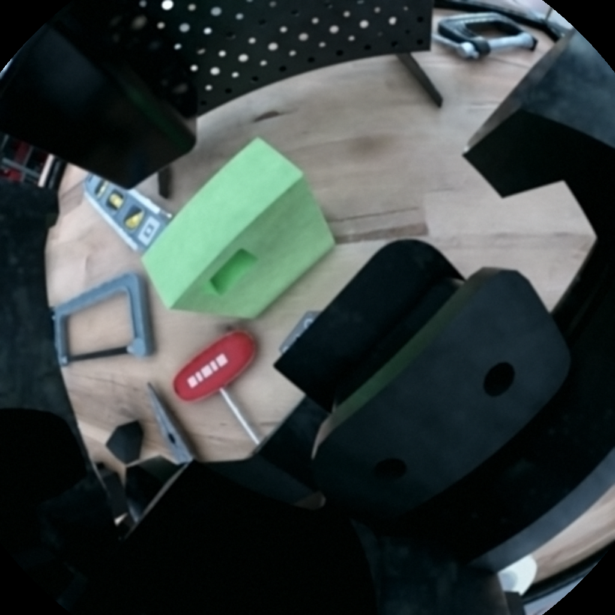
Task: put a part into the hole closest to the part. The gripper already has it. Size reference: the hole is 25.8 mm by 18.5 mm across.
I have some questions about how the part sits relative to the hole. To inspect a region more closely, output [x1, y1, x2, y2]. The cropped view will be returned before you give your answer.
[170, 200, 370, 400]
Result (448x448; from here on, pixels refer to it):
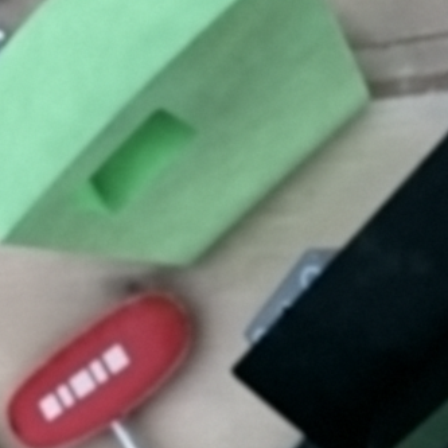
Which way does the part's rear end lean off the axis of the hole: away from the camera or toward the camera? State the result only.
Toward
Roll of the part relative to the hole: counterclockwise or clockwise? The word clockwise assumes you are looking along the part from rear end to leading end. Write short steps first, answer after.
Across its leading end, its midline runs from [266, 328] to [332, 244]
Matched to the hole, that would run from [255, 328] to [341, 246]
So it's rolled about 20° counterclockwise
Final answer: Counterclockwise
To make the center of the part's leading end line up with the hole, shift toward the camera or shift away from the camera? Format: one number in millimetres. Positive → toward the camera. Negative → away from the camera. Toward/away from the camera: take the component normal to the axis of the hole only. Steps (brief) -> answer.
Leading end at [297, 288], hole at [134, 165]
Gap along the axis ≈ 36.8 mm
Pushed straight in, it lands at [191, 158]
Its miss has a component of 30.3 px away from the camera
Scale that way ≈ 2.17 px/mm
Offset = 30.3 / 2.17 = 14.0 mm
Final answer: 14.0
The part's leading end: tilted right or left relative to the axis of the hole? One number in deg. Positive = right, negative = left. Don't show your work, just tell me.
0
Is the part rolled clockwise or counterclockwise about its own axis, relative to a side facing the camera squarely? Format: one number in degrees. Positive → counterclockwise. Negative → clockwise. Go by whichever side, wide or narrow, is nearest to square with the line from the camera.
31
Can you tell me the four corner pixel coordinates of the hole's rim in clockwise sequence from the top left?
[159, 106], [200, 131], [115, 215], [64, 203]
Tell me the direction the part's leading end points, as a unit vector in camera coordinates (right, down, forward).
[-0.60, -0.69, 0.41]
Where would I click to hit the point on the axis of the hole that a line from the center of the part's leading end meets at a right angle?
[247, 312]
